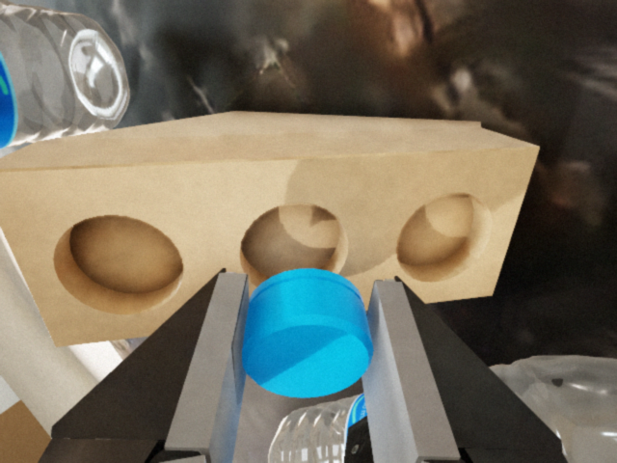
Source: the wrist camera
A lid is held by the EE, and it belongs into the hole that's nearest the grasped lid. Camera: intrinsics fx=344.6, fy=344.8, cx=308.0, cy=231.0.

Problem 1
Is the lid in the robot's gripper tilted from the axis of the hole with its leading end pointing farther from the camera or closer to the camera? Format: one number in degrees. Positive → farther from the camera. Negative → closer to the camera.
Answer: -5.7
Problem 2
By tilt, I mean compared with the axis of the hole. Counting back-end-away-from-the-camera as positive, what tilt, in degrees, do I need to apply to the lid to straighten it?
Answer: -5.7 degrees
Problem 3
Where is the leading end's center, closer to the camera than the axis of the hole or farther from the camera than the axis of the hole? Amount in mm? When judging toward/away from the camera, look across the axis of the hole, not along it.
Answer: farther, 9 mm
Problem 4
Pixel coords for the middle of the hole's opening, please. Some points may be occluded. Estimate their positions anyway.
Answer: (295, 253)
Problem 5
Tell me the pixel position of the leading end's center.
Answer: (305, 311)
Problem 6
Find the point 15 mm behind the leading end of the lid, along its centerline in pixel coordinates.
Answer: (308, 362)
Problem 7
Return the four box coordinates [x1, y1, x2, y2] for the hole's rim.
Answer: [239, 203, 348, 297]
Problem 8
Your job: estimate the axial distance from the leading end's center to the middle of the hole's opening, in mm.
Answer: 14 mm
